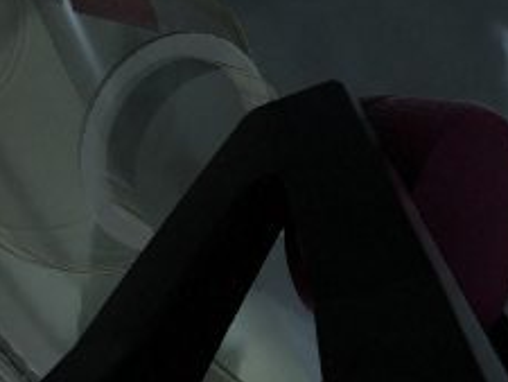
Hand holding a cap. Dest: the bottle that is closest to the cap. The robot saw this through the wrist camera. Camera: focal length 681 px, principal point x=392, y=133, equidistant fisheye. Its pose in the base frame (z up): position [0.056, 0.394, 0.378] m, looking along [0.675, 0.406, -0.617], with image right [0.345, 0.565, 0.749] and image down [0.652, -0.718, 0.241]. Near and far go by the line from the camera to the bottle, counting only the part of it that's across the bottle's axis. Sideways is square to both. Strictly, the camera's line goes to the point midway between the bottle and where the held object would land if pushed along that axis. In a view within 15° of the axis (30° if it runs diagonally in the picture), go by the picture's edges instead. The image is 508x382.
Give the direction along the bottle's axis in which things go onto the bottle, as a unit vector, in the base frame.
[0.00, 0.00, -1.00]
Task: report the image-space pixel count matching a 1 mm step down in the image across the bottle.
7.7
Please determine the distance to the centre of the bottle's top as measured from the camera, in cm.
8.9 cm
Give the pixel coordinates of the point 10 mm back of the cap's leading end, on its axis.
x=433, y=226
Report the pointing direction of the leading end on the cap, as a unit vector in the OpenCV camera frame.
[-0.79, -0.08, 0.61]
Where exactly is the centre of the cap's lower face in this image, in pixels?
x=369, y=213
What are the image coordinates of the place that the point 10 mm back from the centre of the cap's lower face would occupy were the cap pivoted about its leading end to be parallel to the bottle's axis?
x=429, y=239
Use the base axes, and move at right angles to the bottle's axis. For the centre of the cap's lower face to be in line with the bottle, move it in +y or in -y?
-y
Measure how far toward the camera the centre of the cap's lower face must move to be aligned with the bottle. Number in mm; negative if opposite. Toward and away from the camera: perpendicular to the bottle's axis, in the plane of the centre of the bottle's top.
13.1
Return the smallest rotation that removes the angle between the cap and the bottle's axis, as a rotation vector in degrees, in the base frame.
[8, 5, 0]
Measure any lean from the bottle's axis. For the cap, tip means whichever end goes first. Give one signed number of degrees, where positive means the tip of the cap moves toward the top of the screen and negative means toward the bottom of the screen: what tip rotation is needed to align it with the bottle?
9
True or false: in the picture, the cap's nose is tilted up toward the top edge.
False
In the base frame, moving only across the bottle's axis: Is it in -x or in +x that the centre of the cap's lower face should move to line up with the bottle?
-x
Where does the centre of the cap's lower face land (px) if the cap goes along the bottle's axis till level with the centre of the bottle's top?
x=291, y=180
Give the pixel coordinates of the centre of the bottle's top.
x=220, y=164
